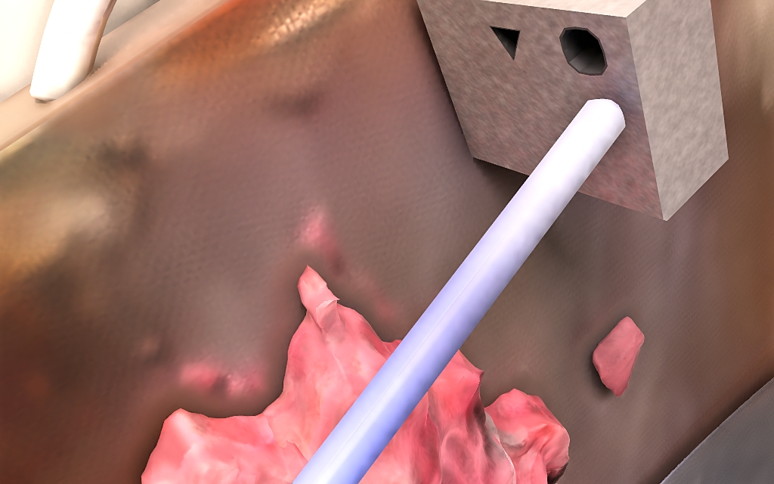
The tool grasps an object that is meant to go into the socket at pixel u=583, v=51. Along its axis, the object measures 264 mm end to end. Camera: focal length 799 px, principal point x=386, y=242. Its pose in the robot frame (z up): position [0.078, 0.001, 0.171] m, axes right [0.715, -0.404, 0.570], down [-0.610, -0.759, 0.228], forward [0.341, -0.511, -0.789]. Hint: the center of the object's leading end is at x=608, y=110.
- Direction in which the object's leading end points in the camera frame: [0.60, -0.73, 0.33]
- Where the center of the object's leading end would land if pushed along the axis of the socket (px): x=619, y=100
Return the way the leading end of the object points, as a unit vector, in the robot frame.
[0.99, 0.14, -0.08]
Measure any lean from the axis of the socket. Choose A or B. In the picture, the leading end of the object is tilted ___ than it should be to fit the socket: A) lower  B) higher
B
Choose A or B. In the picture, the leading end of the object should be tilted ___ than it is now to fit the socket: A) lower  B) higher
A
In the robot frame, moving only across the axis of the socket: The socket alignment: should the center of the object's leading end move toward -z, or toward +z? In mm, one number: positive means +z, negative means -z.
-5
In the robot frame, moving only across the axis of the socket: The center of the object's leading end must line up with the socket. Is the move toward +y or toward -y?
+y
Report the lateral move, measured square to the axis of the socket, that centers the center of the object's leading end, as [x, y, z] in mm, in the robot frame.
[0.0, 9.0, -4.7]
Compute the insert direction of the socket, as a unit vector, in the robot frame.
[1.00, 0.00, 0.00]
